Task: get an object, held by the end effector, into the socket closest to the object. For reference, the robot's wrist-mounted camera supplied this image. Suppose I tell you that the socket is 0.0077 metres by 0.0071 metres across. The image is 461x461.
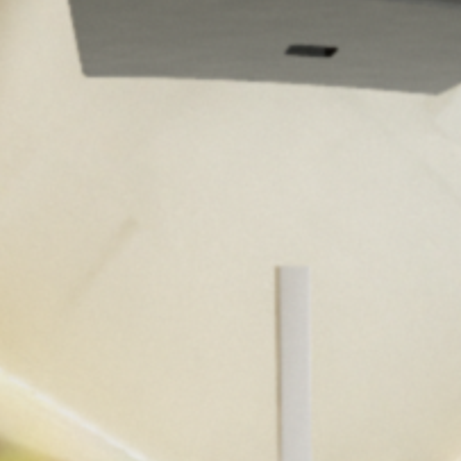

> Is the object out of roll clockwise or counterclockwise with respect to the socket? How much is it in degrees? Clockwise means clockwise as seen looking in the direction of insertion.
Hard to tell from this view: somewhere between 14 deg clockwise and 19 deg counterclockwise. I'd look again from closer, or from another side.
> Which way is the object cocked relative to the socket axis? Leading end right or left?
Left
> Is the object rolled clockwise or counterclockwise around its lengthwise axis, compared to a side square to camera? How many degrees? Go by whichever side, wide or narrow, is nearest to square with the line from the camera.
Hard to tell from this view: somewhere between 13 deg clockwise and 20 deg counterclockwise. I'd look again from closer, or from another side.
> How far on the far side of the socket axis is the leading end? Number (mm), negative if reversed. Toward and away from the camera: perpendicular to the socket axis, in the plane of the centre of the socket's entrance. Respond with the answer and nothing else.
+7.3
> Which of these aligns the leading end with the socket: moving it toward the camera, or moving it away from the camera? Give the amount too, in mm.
7.3 mm toward
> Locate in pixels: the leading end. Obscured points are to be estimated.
(292, 266)
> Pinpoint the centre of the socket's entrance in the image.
(311, 51)
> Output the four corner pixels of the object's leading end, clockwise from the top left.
(274, 266), (277, 266), (310, 265), (306, 266)
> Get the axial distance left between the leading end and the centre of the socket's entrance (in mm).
34.3
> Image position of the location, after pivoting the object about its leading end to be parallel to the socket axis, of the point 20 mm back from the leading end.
(289, 387)
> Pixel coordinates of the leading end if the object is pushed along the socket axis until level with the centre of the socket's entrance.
(297, 61)
